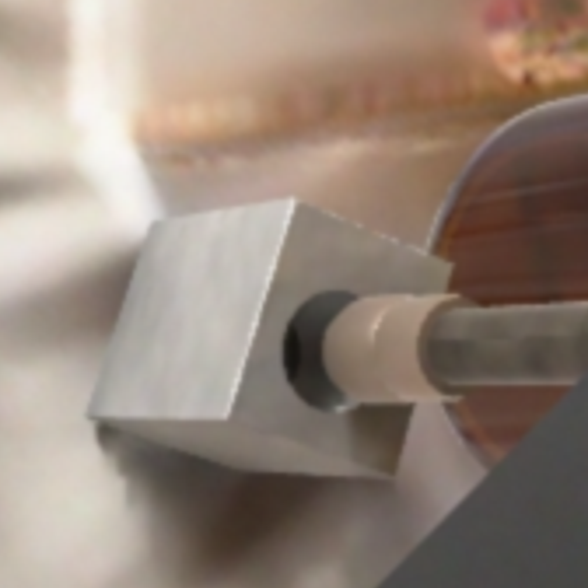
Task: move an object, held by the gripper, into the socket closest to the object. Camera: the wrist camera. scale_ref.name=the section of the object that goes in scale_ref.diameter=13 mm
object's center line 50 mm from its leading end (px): [577, 343]
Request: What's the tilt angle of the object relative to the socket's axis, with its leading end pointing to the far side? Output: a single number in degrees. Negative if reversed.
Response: 0
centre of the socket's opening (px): [335, 350]
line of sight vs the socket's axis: 29°
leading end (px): [351, 350]
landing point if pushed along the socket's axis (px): [348, 350]
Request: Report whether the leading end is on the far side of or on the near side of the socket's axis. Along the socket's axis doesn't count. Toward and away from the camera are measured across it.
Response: far side
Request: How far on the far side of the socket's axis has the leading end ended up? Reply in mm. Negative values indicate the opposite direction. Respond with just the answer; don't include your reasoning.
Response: 2
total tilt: 0°
